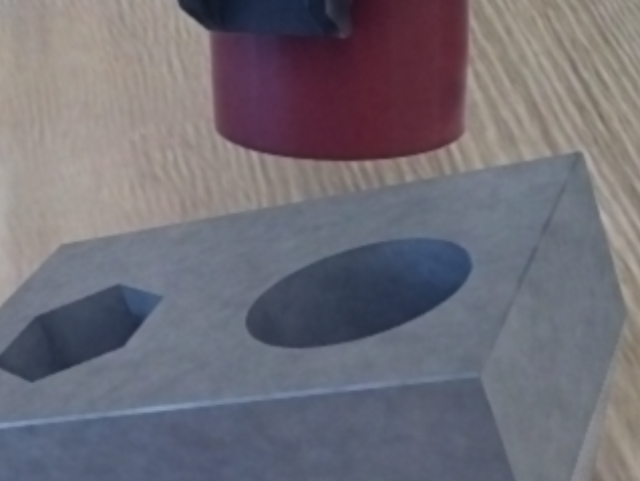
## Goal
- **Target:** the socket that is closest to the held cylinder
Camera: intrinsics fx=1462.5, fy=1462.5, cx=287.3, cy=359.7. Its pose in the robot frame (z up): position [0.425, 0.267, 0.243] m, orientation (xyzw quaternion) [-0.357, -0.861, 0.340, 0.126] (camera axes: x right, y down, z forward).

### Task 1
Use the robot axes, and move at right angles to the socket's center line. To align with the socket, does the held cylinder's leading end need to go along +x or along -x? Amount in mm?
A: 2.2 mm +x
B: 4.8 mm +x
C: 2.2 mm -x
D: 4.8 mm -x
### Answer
A

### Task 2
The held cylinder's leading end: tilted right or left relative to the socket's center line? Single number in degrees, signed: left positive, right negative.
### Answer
18

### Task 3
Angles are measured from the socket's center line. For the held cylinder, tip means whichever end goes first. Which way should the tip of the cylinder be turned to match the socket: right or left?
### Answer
Right

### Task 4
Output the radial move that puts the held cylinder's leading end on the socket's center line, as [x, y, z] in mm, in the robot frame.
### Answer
[2.2, -7.5, -3.8]

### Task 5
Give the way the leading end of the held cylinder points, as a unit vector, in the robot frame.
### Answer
[0.24, 0.25, -0.94]

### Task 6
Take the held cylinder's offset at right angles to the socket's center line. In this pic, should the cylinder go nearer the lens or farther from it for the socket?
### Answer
Farther

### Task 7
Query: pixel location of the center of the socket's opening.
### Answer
(356, 290)

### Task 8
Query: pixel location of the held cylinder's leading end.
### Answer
(338, 128)

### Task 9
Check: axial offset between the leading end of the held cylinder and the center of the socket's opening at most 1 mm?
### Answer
no

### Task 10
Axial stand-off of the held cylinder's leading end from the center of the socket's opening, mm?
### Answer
30.9 mm

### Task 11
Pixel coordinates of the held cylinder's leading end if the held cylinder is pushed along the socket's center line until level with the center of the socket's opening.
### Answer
(396, 290)

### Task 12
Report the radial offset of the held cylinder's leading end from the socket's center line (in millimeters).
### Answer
8.6

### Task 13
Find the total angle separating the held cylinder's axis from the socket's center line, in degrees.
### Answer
18
